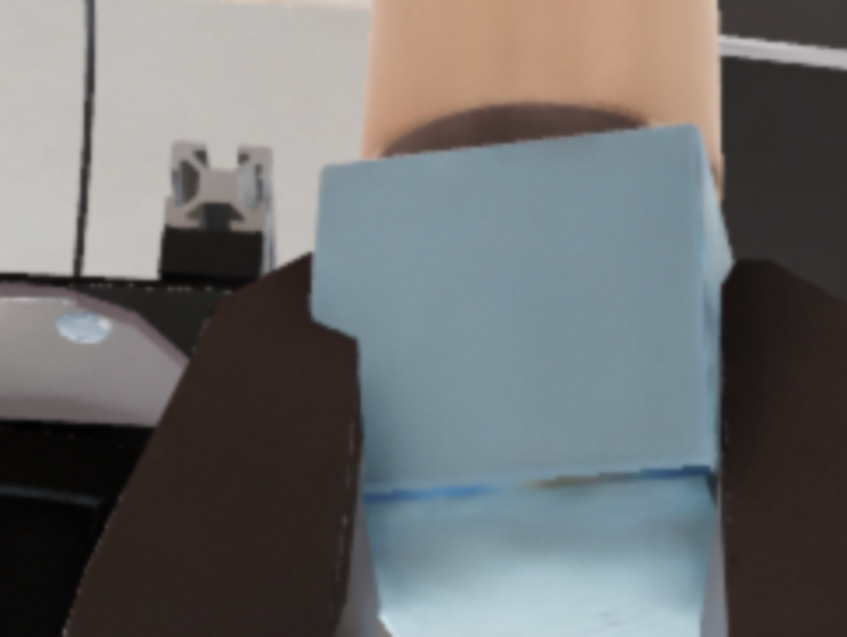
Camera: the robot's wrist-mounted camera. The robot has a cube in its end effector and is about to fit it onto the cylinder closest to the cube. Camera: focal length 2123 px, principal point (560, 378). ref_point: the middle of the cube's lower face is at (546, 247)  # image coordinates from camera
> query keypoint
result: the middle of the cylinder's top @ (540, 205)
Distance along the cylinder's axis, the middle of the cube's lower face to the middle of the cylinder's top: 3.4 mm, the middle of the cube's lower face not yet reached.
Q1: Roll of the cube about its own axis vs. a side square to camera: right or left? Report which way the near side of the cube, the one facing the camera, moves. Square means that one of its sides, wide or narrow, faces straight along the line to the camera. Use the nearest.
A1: left

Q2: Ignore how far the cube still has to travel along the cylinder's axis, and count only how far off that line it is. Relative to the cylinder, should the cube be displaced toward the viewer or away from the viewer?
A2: Toward the viewer

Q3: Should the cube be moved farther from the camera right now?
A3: No

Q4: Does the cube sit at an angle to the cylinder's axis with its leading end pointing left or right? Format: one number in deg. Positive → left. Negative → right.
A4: 0

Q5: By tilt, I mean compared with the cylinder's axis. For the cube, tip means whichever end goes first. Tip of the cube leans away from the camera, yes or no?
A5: Yes

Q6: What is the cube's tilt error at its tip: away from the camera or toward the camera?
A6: The tip is off by 2° away from the camera.

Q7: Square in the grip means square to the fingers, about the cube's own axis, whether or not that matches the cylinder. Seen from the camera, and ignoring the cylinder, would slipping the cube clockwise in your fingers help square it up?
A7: Yes

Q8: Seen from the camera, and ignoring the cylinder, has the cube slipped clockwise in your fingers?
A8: No
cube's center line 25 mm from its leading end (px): (542, 532)
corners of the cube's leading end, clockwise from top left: (315, 159), (699, 116), (749, 324), (418, 355)
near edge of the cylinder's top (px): (542, 98)
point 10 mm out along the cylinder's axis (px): (537, 313)
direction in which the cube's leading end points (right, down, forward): [0.01, -0.87, 0.48]
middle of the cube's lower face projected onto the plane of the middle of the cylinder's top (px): (546, 210)
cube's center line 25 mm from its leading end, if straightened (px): (540, 535)
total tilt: 2°
